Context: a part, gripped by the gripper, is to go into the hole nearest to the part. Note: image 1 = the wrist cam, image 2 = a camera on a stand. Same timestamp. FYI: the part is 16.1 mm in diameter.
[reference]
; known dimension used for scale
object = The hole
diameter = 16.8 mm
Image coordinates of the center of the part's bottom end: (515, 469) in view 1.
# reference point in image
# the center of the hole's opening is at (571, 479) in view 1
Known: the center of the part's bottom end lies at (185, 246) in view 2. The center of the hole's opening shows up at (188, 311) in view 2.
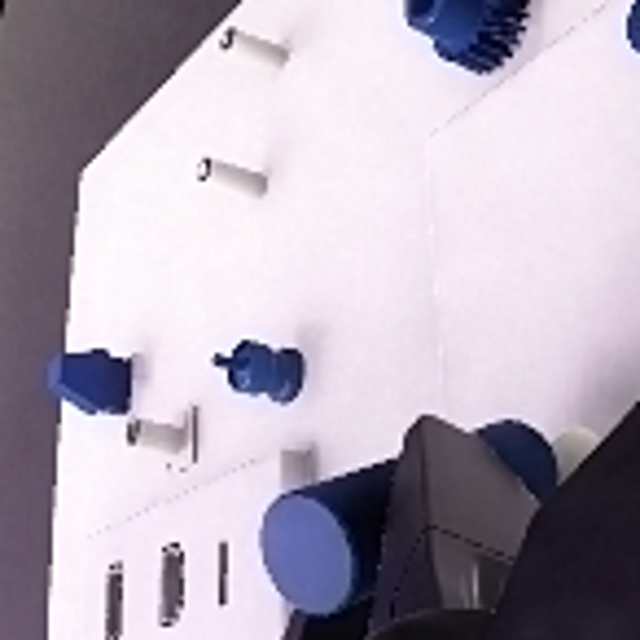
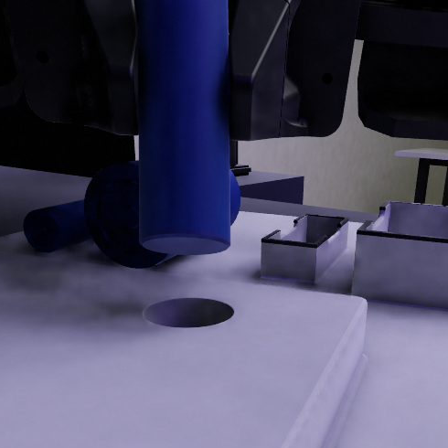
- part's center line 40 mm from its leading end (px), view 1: (351, 536)
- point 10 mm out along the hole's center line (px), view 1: (526, 473)
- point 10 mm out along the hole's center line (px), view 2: (187, 259)
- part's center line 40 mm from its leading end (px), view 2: (183, 28)
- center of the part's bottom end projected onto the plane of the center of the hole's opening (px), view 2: (188, 311)
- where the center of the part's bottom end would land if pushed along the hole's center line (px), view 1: (571, 477)
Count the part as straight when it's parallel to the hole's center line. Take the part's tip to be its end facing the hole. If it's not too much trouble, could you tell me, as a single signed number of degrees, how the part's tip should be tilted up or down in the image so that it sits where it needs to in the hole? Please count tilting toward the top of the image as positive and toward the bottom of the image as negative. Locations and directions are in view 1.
-18°
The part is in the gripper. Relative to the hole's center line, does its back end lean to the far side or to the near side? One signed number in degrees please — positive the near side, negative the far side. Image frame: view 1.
18
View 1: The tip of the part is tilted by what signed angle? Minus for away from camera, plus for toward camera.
-18°
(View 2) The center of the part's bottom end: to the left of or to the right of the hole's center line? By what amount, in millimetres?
left, 0.1 mm
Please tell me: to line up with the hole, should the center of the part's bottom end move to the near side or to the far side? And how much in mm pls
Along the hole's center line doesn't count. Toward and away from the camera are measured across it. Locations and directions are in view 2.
far side, 0.3 mm
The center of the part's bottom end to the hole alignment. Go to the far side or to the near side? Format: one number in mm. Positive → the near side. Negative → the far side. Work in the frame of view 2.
-0.3
